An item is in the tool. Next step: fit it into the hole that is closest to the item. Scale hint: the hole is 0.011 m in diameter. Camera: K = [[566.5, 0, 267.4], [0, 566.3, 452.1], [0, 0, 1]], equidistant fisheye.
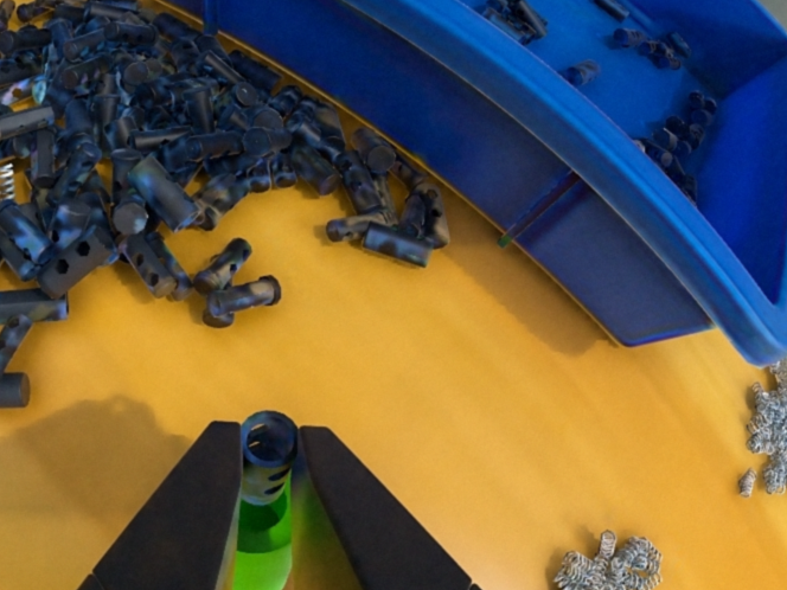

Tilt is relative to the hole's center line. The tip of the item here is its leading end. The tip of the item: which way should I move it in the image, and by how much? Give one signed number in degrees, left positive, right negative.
-1.9°
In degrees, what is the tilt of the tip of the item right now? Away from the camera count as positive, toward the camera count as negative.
+9.0°
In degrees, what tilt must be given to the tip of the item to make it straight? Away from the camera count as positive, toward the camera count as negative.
-9.0°
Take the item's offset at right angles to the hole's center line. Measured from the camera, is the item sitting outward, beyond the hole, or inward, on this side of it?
Outward
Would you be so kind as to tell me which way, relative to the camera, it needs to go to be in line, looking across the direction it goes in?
Toward the camera
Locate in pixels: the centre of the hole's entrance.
(254, 501)
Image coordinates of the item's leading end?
(259, 481)
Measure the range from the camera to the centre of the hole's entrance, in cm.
9.5 cm
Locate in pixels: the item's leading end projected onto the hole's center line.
(255, 490)
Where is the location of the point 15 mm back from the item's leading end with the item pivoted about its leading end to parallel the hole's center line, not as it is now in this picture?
(266, 431)
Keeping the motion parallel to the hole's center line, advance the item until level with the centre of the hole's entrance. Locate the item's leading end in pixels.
(257, 491)
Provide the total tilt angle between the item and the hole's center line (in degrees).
9.2 degrees
